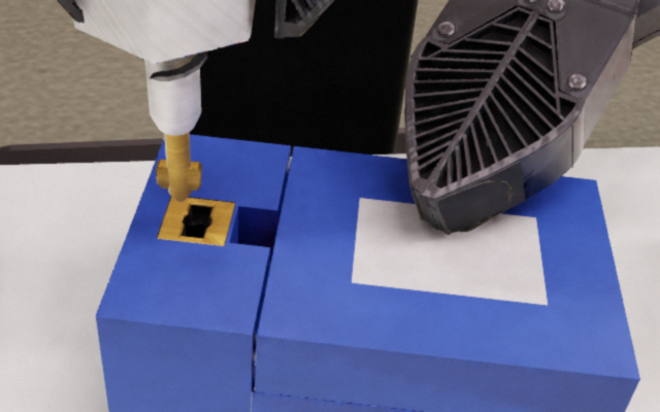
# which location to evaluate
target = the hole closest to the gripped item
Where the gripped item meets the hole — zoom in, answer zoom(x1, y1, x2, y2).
zoom(50, 70, 290, 310)
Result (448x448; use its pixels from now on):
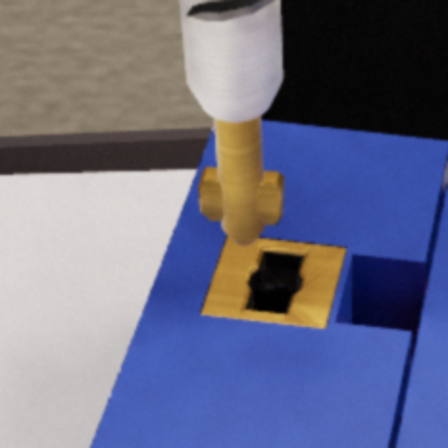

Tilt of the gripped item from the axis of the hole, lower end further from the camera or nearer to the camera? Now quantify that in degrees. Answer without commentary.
Further, 5°

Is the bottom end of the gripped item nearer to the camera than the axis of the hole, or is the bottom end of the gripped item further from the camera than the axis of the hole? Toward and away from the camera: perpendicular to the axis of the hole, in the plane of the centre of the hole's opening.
Nearer

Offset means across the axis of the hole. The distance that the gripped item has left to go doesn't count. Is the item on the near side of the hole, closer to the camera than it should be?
Yes
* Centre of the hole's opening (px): (275, 279)
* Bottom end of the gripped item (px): (245, 239)
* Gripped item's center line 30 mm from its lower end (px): (234, 69)
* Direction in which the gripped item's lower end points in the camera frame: [-0.07, 0.70, 0.71]
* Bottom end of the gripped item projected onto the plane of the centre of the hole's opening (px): (247, 300)
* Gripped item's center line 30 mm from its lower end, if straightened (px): (237, 57)
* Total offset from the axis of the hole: 6 mm
